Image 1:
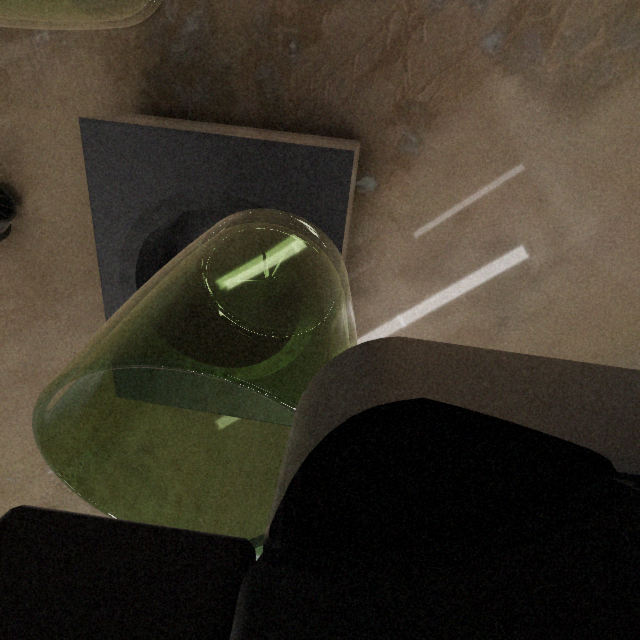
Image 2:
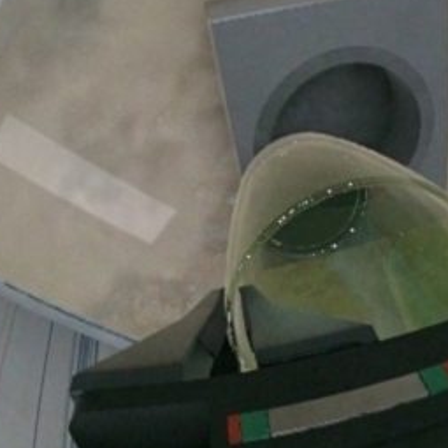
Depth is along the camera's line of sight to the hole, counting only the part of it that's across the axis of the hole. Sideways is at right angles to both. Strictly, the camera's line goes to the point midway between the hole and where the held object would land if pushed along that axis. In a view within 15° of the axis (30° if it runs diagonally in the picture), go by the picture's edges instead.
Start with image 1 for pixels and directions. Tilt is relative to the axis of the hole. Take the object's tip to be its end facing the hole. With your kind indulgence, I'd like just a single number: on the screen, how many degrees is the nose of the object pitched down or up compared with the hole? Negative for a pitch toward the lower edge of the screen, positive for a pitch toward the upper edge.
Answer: +12°
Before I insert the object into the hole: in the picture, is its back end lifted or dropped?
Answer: Dropped
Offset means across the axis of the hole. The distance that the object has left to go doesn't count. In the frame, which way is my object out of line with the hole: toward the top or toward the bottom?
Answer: top
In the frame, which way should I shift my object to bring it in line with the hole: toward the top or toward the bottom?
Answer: bottom
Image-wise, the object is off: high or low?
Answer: High
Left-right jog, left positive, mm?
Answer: 29.2 mm
